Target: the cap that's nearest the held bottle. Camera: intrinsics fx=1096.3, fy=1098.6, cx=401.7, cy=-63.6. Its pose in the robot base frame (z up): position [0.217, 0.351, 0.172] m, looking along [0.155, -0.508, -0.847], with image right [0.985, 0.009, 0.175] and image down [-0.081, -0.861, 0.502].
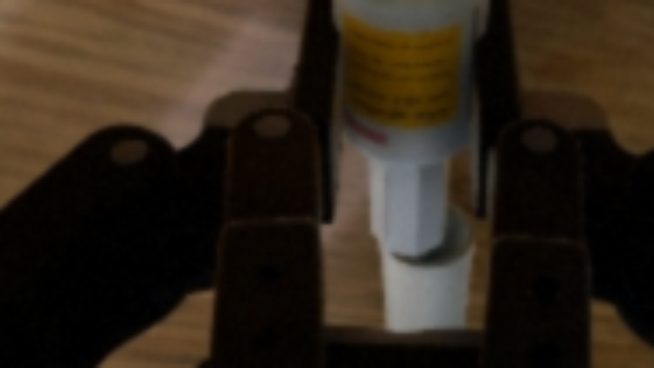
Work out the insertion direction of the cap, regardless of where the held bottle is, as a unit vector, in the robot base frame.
[0.01, -1.00, 0.00]
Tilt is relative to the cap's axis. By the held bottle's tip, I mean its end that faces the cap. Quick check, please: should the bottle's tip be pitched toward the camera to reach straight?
Yes
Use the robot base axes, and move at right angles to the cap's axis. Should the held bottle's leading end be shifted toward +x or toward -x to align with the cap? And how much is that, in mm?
+x, 4.8 mm
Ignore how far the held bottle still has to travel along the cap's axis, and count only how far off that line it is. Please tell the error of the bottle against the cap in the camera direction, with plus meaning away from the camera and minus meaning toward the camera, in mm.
-7.0 mm
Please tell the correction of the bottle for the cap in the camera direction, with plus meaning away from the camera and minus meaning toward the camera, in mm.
+7.0 mm
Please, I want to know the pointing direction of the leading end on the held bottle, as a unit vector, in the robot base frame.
[0.02, -1.00, -0.08]
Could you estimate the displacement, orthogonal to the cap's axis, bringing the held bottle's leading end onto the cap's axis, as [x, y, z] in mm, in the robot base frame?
[4.8, 0.1, -6.2]
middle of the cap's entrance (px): (427, 230)
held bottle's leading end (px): (409, 225)
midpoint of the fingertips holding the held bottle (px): (410, 27)
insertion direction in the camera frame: [0.00, 0.86, 0.51]
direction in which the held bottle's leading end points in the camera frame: [0.00, 0.81, 0.58]
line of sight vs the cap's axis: 44 deg
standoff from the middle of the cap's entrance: 8.5 mm
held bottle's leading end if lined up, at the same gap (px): (427, 200)
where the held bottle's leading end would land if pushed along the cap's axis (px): (409, 257)
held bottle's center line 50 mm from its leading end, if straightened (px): (410, 12)
